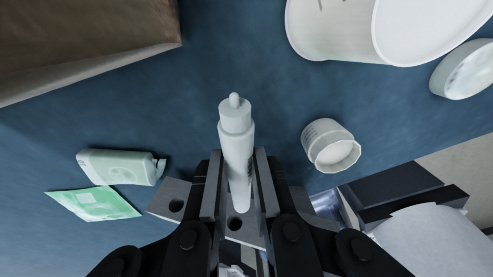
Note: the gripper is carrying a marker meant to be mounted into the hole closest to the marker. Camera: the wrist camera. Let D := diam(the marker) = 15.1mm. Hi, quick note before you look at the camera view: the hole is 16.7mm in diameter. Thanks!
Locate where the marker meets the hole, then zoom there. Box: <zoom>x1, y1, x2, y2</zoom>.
<zoom>180, 140, 280, 240</zoom>
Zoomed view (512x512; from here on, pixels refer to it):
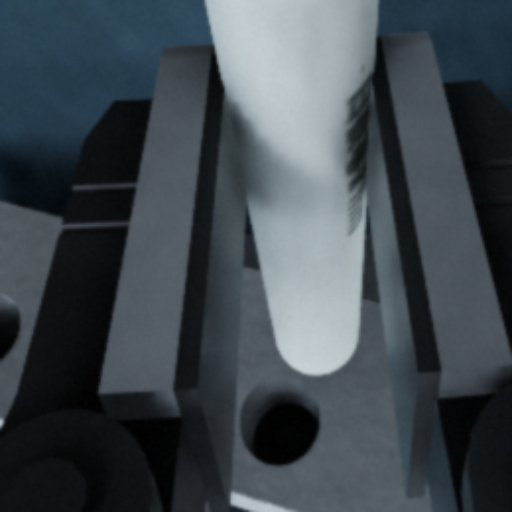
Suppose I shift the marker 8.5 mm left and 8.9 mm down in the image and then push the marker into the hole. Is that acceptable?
Not yet. Swing the marker's rear end 3° down in the image, pivoting on its leading end. Then make that move, and push it straight in.
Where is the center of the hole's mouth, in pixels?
(279, 419)
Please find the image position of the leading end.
(317, 331)
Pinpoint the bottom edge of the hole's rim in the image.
(277, 465)
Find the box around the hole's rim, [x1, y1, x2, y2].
[239, 375, 319, 465]
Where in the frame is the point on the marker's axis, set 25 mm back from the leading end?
(313, 282)
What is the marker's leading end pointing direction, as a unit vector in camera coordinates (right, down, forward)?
[0.00, 0.64, 0.77]
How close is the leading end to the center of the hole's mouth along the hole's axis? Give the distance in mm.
Can't tell exactly when looking along the axis: about 17 to 37 mm. A look from the side would help.
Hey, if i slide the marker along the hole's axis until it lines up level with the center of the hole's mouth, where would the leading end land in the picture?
(321, 373)
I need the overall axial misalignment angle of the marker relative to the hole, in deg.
3
